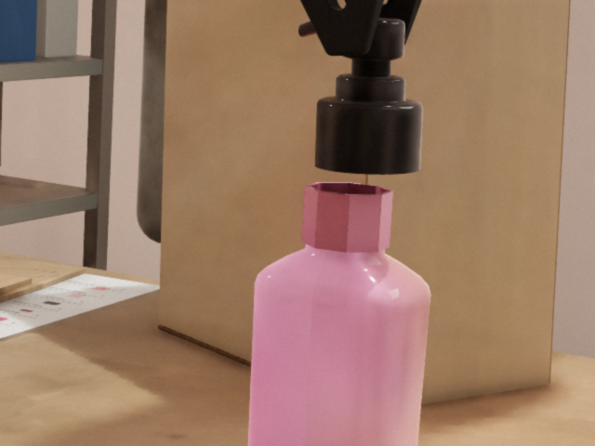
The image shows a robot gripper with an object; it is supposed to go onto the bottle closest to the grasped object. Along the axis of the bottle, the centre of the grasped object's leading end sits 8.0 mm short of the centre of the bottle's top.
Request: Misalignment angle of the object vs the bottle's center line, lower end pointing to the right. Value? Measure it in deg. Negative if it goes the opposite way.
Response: 1

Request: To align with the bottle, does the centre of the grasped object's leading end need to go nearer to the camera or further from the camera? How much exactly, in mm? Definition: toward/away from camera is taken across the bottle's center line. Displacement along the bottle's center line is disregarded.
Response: Can't tell exactly from this view: probably between 1.0 mm further and 11.0 mm further. A closer look or another angle would help.
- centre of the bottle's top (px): (349, 188)
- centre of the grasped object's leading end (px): (367, 167)
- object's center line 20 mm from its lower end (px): (369, 107)
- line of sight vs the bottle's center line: 82°
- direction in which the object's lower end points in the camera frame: [-0.03, 0.99, 0.17]
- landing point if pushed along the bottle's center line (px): (365, 190)
